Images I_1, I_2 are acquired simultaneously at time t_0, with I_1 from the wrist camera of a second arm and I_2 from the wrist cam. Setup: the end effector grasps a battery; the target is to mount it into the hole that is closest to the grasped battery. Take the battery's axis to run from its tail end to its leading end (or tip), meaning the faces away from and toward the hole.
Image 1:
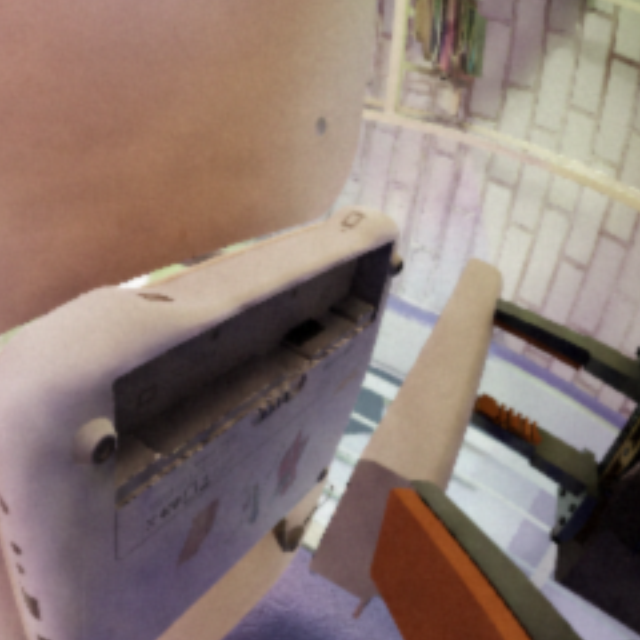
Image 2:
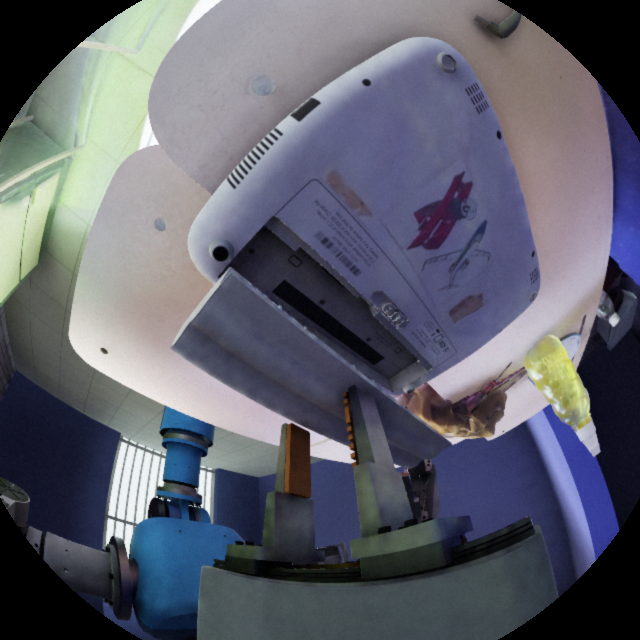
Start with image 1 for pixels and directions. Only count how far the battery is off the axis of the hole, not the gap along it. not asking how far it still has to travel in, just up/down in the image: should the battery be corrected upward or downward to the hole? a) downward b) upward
a
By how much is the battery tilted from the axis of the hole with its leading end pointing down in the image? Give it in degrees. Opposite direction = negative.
0
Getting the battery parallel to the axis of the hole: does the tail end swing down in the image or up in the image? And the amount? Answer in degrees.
0°
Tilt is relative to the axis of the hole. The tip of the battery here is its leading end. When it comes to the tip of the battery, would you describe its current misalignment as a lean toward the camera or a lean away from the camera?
Toward
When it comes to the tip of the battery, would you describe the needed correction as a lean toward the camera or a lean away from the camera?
Away
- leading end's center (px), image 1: [422, 358]
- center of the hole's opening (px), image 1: [293, 336]
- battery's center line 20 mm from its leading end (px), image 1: [469, 383]
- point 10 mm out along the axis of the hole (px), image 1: [314, 346]
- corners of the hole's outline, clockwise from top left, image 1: [110, 379], [393, 239], [373, 321], [114, 512]
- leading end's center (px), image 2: [350, 400]
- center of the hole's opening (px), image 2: [356, 335]
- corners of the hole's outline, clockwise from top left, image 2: [274, 214], [434, 368], [393, 392], [217, 276]
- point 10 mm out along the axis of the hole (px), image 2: [359, 345]
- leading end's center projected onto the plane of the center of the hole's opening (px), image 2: [337, 339]
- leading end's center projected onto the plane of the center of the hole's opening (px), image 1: [307, 305]
